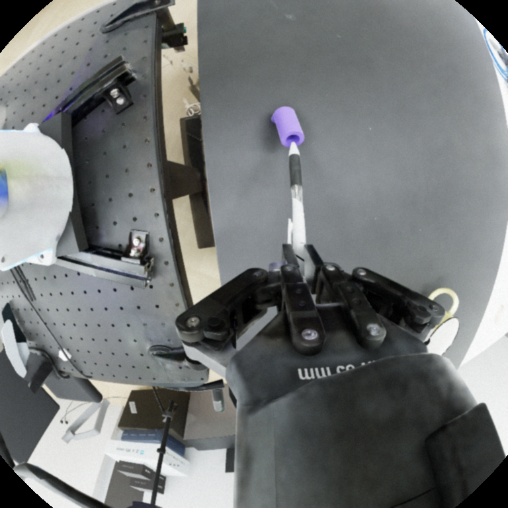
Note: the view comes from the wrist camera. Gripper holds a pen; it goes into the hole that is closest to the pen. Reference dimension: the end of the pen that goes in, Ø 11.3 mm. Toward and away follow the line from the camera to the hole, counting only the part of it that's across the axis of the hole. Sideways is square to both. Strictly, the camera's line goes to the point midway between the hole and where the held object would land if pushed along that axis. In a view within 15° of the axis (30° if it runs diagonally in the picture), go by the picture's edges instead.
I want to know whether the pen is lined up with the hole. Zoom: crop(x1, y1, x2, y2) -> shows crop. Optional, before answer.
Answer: crop(250, 90, 350, 190)
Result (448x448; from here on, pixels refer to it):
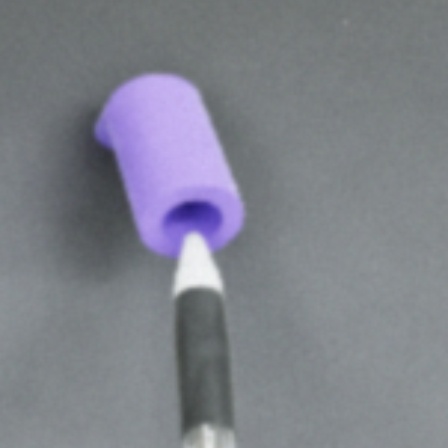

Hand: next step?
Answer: Swing the pen's back end 9.0° right, pivoting on its leading end. Shift the pen 2.5 mm toward the camera. Then push it straight in.
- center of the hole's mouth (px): (191, 222)
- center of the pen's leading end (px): (193, 238)
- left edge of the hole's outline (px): (161, 231)
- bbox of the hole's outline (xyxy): [160, 200, 222, 243]
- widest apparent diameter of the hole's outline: 63 px
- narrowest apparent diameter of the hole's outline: 42 px
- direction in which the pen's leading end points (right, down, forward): [0.03, -0.97, 0.25]
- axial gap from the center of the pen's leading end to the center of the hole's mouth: 2.4 mm
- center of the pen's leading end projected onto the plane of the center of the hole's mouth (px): (191, 230)
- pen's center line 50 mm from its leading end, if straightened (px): (249, 422)
